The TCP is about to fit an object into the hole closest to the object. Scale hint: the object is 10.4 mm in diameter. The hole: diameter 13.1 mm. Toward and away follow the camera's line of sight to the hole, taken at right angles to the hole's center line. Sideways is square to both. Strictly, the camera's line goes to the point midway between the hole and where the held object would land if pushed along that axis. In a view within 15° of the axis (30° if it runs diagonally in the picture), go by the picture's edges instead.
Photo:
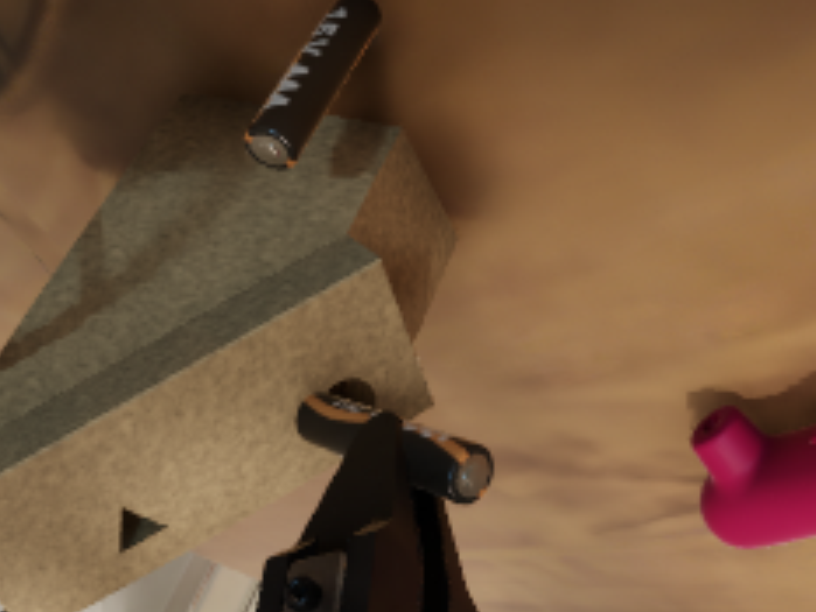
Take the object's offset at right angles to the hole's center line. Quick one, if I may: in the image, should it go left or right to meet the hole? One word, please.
right

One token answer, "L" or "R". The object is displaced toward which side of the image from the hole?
L

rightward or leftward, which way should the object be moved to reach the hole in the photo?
rightward

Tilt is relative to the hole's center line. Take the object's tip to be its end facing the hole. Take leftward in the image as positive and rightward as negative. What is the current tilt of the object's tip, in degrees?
18°

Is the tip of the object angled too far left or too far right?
Too far left

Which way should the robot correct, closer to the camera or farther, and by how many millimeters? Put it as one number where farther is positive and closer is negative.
+5.9 mm

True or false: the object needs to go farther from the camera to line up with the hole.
True
